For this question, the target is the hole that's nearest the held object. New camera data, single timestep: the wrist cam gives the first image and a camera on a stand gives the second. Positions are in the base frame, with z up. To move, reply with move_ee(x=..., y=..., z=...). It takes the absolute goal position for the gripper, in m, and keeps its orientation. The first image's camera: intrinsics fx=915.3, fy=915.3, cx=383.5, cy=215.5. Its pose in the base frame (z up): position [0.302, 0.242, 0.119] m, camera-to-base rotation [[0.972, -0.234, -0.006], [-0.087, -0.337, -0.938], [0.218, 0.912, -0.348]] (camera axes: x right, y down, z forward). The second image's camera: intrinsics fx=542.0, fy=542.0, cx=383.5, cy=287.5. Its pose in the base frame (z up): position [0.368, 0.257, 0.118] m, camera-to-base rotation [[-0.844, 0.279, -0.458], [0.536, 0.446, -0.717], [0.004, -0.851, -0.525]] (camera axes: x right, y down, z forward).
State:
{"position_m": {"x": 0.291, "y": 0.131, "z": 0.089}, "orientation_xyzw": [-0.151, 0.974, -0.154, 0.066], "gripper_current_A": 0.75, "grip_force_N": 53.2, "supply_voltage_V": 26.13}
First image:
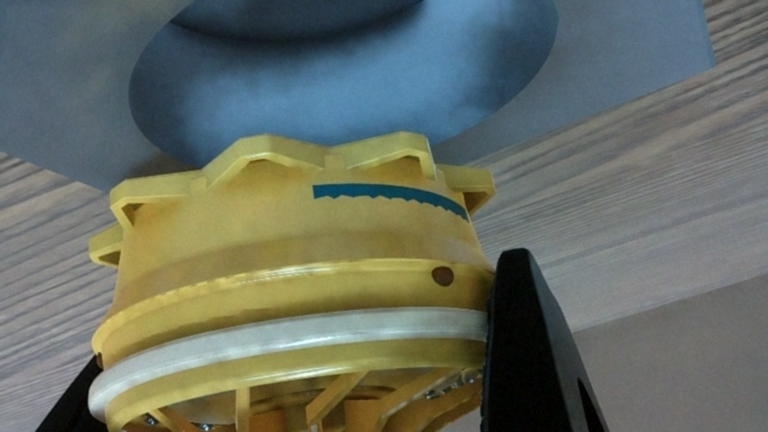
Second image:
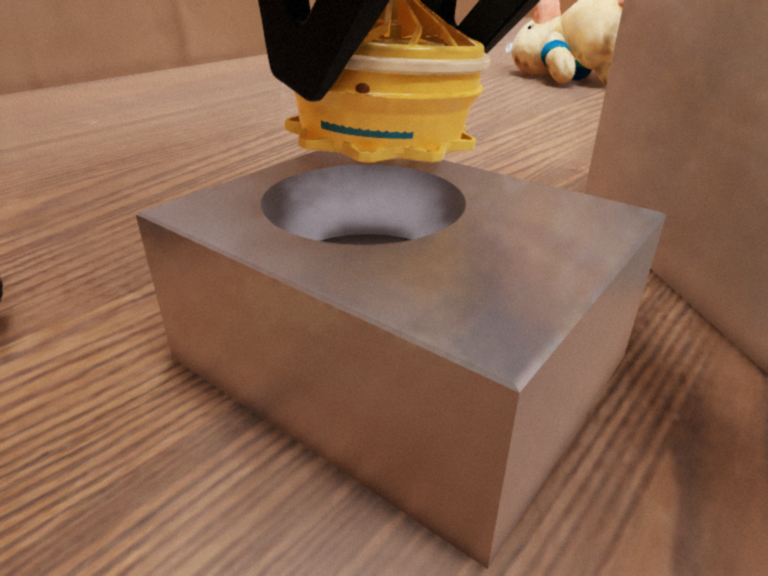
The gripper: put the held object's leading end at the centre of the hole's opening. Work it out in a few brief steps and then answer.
Now at {"x": 0.291, "y": 0.131, "z": 0.089}
Move by {"x": 0.011, "y": 0.009, "z": -0.012}
x: 0.291 + 0.011 = 0.302
y: 0.131 + 0.009 = 0.140
z: 0.089 - 0.012 = 0.077
Final answer: move_ee(x=0.302, y=0.140, z=0.077)
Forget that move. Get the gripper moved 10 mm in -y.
move_ee(x=0.291, y=0.121, z=0.089)
